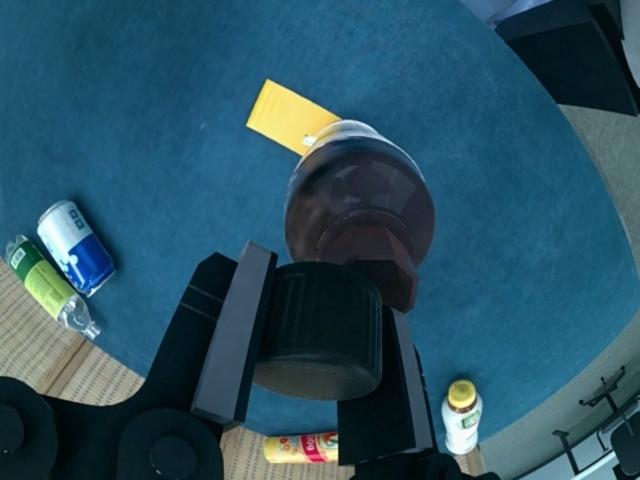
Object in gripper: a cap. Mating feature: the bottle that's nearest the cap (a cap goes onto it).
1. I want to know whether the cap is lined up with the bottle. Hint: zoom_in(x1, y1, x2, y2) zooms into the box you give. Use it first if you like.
zoom_in(140, 130, 480, 470)
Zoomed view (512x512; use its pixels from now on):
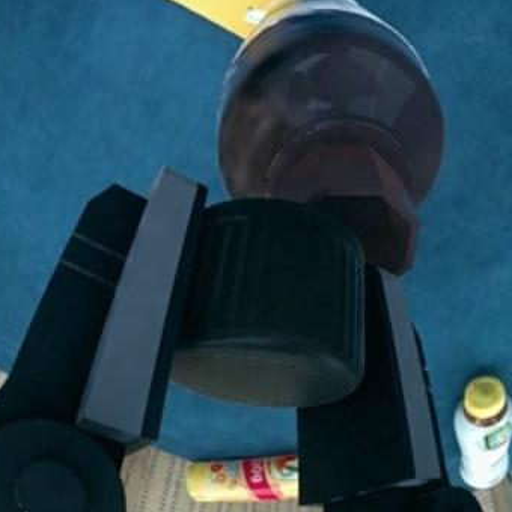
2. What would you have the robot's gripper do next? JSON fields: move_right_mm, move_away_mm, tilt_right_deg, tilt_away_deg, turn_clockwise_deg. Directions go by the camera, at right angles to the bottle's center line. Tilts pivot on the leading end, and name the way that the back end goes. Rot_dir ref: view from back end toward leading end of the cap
{"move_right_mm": 13.1, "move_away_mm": 1.7, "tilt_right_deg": 4, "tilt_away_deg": -18, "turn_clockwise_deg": 0}
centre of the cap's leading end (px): x=268, y=262
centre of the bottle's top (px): x=348, y=249
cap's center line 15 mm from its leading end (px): x=256, y=351
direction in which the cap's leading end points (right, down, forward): [0.10, -0.70, 0.71]
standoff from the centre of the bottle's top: 0.0050 m
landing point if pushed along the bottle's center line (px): x=270, y=243
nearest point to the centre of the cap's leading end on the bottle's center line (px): x=351, y=268
